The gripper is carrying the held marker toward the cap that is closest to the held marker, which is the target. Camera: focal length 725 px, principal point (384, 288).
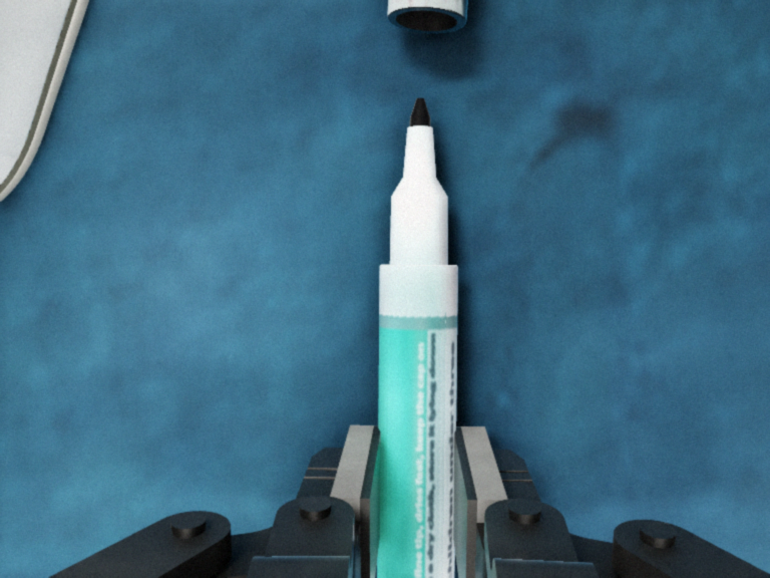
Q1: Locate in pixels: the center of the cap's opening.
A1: (426, 21)
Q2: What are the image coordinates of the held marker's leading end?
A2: (420, 98)
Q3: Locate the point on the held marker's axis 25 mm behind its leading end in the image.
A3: (419, 221)
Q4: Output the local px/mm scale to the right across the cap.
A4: 5.0
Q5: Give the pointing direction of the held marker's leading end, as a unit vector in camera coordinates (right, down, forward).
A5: [0.01, -1.00, -0.03]
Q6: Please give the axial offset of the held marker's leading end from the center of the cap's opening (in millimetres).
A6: 15.0
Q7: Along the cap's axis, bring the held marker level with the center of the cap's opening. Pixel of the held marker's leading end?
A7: (425, 24)
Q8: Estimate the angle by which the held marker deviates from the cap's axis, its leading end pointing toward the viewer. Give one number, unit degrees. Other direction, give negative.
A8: 0
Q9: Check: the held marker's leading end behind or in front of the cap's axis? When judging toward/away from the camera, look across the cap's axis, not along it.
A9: Behind
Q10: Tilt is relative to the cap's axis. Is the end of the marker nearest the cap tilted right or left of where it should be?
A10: left
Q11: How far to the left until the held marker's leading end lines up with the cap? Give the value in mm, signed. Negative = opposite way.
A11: -0.1
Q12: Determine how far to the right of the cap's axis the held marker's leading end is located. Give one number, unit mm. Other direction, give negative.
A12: -0.1
